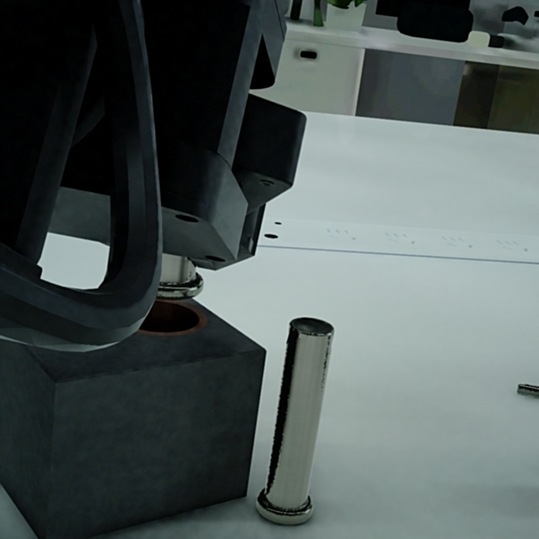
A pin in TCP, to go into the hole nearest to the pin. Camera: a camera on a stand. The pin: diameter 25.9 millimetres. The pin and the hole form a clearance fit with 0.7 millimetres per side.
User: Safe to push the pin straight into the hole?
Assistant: No. Move the pin 0.09 cm left and 0.20 cm closer to the camera. Then guide it straight in.
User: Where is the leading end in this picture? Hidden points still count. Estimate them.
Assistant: (163, 287)
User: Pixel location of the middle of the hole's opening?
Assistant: (157, 315)
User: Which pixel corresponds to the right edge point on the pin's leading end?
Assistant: (202, 291)
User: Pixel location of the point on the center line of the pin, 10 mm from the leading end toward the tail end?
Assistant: (166, 258)
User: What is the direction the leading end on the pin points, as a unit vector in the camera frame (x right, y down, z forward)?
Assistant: [-0.13, 0.95, 0.30]
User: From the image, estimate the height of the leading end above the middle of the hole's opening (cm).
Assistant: 0.91 cm
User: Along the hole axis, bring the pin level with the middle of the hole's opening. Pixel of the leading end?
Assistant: (160, 313)
